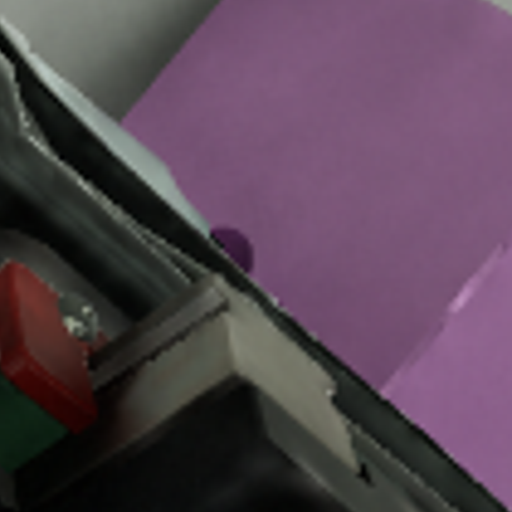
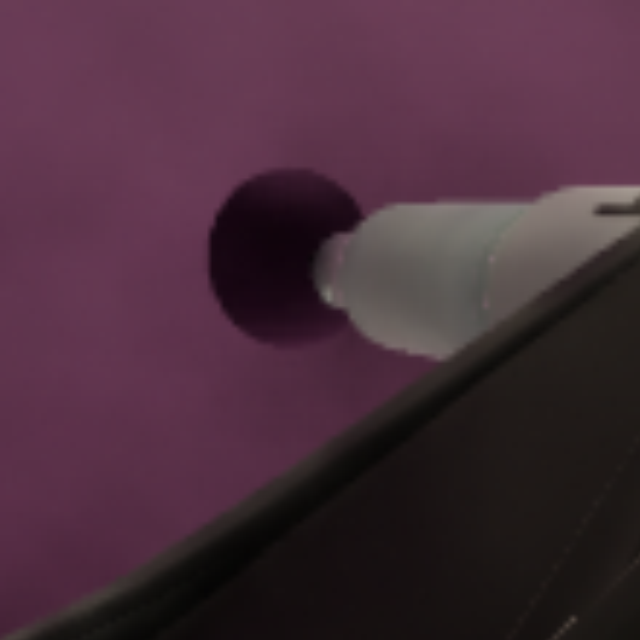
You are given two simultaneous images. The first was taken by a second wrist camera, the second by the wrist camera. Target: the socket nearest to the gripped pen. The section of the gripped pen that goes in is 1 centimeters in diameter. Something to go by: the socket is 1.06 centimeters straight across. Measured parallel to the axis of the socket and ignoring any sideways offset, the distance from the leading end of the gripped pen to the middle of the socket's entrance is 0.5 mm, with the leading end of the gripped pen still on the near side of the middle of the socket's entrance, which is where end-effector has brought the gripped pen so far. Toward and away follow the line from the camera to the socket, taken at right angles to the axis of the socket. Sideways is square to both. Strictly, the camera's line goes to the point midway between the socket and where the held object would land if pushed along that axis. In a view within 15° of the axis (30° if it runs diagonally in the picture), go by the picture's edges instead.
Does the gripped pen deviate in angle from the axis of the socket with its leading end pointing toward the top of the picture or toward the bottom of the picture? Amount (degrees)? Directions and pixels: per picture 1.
2° up
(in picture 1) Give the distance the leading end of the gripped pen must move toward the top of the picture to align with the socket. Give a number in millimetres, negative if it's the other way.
-2.0
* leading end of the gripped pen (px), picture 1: [216, 258]
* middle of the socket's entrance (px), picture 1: [205, 277]
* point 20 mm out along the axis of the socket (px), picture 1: [68, 160]
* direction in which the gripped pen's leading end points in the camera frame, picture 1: [0.64, 0.52, 0.56]
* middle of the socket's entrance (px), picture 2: [291, 257]
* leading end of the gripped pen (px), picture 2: [324, 267]
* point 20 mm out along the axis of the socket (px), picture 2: [448, 247]
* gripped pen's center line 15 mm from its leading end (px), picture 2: [425, 278]
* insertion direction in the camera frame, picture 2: [-0.38, -0.02, 0.92]
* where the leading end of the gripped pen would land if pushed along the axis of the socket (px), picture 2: [320, 268]
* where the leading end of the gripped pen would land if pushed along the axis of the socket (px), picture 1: [219, 260]
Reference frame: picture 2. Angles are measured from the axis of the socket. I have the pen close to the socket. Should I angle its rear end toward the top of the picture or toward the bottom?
Top
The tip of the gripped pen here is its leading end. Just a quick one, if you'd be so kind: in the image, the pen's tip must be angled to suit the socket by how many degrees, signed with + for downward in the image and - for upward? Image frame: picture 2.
+3°
